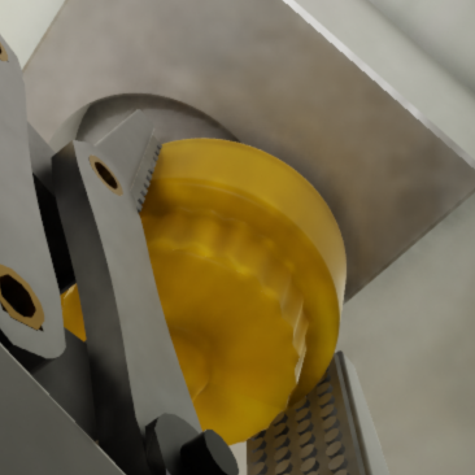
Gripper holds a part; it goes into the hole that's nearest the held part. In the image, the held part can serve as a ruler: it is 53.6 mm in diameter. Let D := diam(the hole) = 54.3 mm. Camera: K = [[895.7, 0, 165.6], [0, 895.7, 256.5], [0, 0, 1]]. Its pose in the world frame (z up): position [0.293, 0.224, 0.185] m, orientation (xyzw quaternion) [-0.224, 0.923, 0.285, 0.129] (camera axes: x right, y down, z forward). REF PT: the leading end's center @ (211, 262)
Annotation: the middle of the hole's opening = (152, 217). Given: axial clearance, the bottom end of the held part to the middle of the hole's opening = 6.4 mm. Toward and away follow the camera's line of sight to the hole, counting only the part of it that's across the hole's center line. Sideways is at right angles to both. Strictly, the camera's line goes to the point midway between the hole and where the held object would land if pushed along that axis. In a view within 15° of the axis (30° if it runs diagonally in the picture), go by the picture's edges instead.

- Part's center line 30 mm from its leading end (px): (179, 343)
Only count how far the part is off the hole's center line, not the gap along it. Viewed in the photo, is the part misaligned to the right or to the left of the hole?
Right
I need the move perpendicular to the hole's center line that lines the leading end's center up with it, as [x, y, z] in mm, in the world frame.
[15.9, 1.7, 0.0]
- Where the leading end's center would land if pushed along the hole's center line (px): (221, 247)
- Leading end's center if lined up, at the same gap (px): (141, 230)
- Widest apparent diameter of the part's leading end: 266 px
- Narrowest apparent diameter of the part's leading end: 228 px
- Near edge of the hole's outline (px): (221, 123)
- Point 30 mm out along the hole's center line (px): (91, 287)
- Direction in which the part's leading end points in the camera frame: [0.23, -0.47, 0.85]
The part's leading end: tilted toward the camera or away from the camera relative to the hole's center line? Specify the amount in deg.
Away, 5°
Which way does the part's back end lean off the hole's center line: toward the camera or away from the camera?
Toward
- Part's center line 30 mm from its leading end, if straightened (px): (156, 342)
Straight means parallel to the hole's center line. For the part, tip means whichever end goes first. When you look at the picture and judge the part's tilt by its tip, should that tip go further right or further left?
The tip should go further right.
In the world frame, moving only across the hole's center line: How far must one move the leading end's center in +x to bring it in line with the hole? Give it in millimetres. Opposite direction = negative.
16
